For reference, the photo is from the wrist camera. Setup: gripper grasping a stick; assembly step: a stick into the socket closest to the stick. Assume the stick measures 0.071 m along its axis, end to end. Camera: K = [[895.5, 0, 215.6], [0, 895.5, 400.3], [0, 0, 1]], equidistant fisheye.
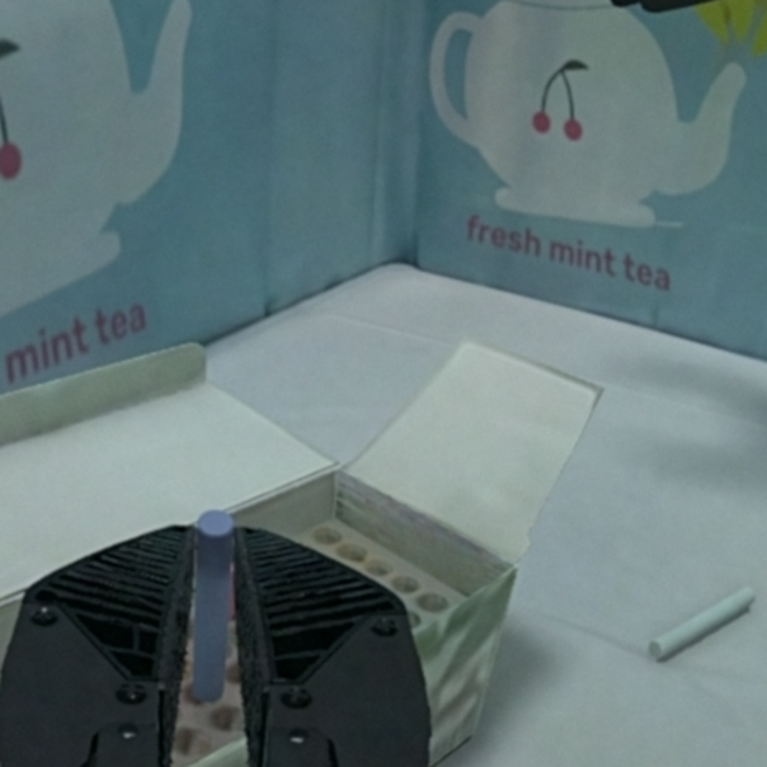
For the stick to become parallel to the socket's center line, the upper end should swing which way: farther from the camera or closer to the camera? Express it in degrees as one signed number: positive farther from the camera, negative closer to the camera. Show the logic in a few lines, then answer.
If it were straight, the stick would be seen about 46° from end-on
It's seen about 30° from end-on
Its upper end leans 46 - 30 = 16° closer to the camera, so its bottom points farther from the camera
Final answer: +16
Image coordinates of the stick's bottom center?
(208, 689)
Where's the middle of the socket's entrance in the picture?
(207, 694)
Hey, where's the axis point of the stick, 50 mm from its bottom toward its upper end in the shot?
(213, 580)
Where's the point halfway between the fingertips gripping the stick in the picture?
(214, 543)
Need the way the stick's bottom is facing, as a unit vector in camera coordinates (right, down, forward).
[-0.03, 0.74, 0.67]
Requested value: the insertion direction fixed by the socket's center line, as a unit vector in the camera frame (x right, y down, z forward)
[-0.02, 0.90, 0.43]
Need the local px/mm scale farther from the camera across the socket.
2.5
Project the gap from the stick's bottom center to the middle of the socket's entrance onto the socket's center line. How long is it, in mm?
2.4 mm
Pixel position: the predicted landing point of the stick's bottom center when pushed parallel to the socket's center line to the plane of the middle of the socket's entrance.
(208, 695)
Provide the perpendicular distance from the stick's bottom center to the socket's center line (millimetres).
0.5 mm
